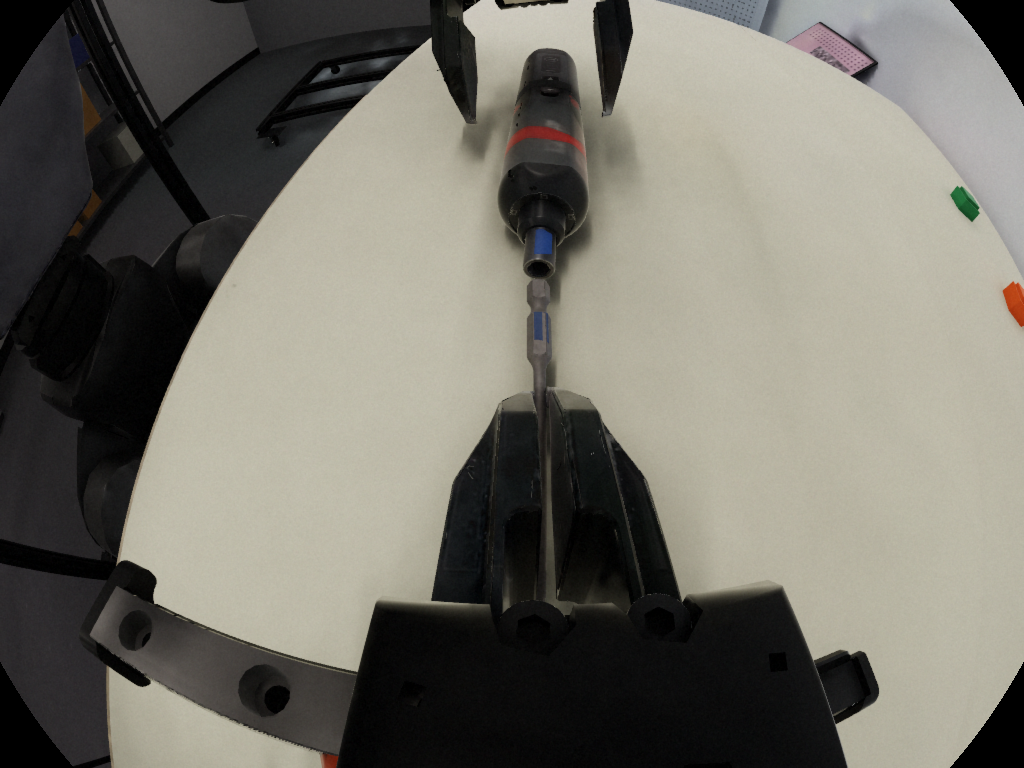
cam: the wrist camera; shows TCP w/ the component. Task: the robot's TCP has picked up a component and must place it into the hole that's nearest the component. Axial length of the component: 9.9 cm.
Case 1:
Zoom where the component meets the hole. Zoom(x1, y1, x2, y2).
zoom(440, 230, 590, 380)
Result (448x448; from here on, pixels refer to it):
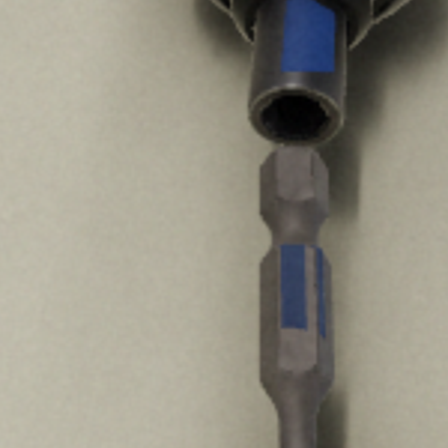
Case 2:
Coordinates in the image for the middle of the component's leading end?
x=293, y=160
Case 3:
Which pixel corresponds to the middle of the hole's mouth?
x=295, y=118
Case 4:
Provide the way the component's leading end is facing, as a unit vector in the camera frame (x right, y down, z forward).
[0.02, -0.93, 0.37]
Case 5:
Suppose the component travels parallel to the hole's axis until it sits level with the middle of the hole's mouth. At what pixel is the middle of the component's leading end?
x=296, y=114
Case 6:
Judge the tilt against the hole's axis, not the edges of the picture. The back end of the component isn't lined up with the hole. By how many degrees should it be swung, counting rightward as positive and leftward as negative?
-4°
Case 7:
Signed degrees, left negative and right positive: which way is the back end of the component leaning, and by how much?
+4°
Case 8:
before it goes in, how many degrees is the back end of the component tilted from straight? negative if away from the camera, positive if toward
-3°
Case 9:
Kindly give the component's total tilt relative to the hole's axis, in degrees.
5 degrees
